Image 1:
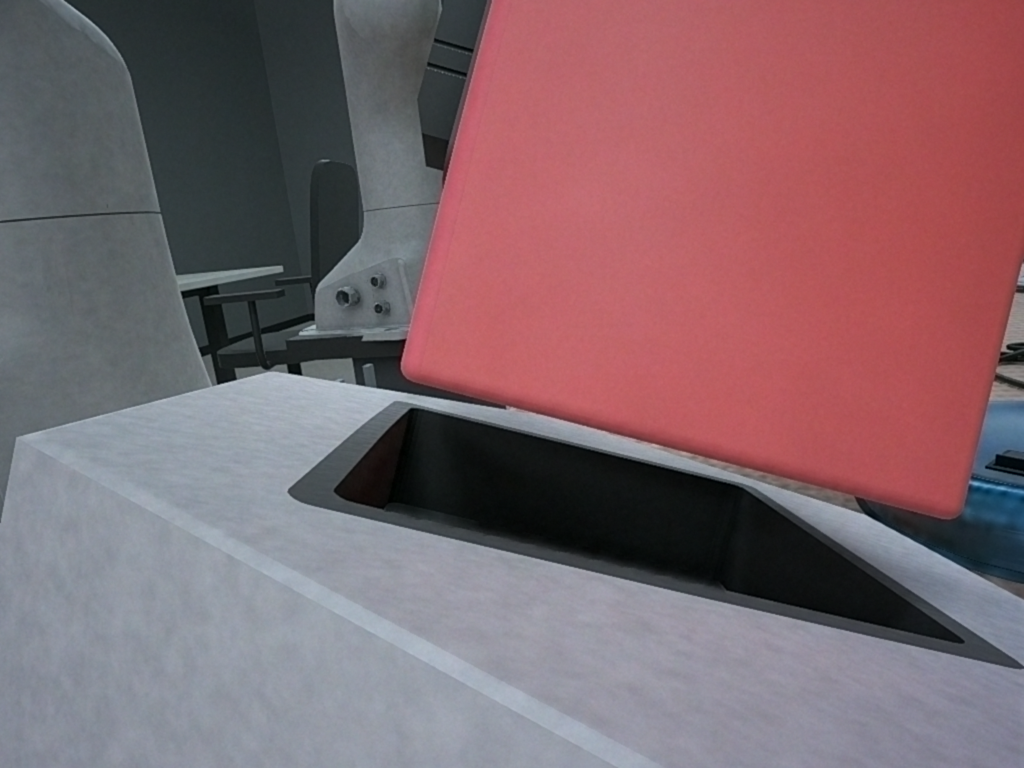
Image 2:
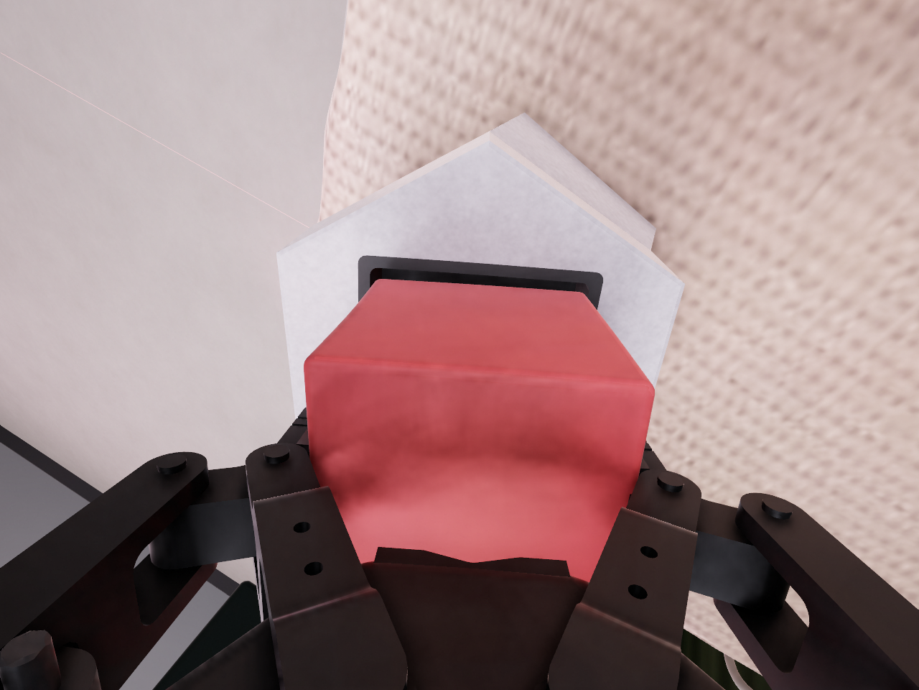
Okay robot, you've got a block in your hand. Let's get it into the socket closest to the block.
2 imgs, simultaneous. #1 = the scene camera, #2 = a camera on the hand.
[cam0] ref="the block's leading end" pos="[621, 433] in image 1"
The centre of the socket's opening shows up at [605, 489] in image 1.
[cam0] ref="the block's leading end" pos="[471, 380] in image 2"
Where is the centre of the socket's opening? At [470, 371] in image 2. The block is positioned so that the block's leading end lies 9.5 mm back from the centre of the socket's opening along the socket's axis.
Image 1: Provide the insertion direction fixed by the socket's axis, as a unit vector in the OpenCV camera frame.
[-0.24, 0.97, 0.09]
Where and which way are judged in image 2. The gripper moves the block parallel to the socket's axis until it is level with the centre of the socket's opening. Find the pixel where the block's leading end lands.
[472, 367]
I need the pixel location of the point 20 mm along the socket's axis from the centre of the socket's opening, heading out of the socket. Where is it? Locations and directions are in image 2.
[468, 400]
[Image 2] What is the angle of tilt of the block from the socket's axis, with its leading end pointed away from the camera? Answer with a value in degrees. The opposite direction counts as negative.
6
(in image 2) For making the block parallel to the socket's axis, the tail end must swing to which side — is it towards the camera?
no
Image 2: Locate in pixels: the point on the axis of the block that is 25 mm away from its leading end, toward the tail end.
[470, 414]
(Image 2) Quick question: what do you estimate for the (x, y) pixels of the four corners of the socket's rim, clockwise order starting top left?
[367, 266], [590, 283], [556, 458], [372, 443]
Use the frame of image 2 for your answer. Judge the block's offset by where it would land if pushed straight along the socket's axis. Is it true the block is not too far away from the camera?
Yes
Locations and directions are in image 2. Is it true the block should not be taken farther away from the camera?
No
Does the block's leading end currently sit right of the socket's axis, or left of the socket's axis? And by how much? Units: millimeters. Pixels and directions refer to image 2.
0.7 mm right
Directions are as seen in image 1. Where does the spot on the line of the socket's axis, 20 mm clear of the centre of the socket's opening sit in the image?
[636, 373]
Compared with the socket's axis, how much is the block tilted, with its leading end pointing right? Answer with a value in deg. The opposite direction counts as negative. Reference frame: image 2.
-1
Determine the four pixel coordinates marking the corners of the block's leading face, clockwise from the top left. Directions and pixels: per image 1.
[391, 378], [428, 382], [738, 462], [969, 527]
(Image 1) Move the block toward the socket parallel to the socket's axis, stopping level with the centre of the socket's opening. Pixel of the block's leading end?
[607, 487]
